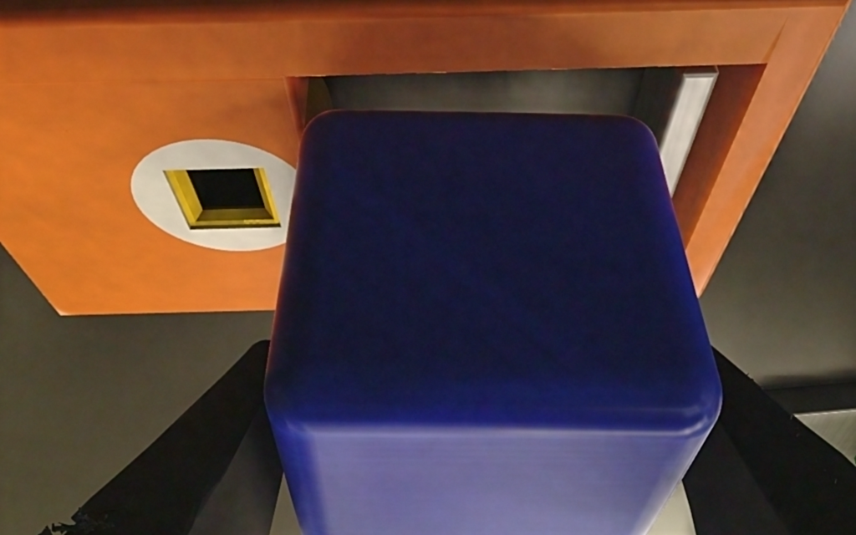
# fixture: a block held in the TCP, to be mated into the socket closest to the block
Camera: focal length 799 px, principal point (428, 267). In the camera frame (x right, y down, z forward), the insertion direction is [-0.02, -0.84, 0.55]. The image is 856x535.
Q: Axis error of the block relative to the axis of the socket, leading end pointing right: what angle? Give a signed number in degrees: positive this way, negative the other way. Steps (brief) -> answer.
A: Leading end at (470, 214)
30 mm back along its center line: (479, 414)
If it were straight, that would be at (481, 426)
The difference has a component of 0.8 px left
At about 8.97 px/mm, that's 0.8 / 8.97 = 0.1 mm
Its rear end leans asin(0.1 / 30) = 0° that way
=> 0

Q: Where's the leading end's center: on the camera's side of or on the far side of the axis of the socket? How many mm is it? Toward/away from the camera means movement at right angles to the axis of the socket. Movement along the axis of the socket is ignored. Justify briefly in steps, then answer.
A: Leading end at (470, 214), socket at (511, 192)
Gap along the axis ≈ 5.0 mm
Pushed straight in, it lands at (468, 184)
Its miss has a component of 11.5 px towards the camera
Scale that way ≈ 4.53 px/mm
Offset = 11.5 / 4.53 = 2.5 mm
=> 2.5 mm to the camera's side

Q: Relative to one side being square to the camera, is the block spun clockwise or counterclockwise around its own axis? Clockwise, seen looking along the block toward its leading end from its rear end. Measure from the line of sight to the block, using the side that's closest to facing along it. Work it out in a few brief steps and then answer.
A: Across its leading end, its midline runs from (323, 212) to (615, 216)
Square to the camera, that would run from (325, 221) to (617, 206)
So it's rolled about 5° clockwise
=> clockwise

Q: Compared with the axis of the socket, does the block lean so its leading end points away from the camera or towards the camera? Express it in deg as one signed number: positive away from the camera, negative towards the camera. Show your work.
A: Leading end at (470, 214)
30 mm back along its center line: (479, 414)
If it were straight, that would be at (481, 426)
The difference has a component of 10.9 px towards the camera
At about 3.46 px/mm, that's 10.9 / 3.46 = 3.2 mm
Its rear end leans asin(3.2 / 30) = 6° that way, so its leading end points away from the camera
=> 6

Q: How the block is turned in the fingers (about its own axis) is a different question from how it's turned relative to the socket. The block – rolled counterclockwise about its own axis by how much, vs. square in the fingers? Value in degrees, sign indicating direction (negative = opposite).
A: -3

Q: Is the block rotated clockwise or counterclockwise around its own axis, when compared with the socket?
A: clockwise

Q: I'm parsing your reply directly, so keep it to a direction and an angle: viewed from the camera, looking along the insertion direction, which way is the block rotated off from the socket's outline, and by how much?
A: clockwise 3°

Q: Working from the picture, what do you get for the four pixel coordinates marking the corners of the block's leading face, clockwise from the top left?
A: (310, 100), (648, 105), (590, 300), (333, 297)

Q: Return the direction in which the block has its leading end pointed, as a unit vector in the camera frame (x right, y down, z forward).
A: [0.00, -0.78, 0.63]

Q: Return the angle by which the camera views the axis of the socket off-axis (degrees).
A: 52
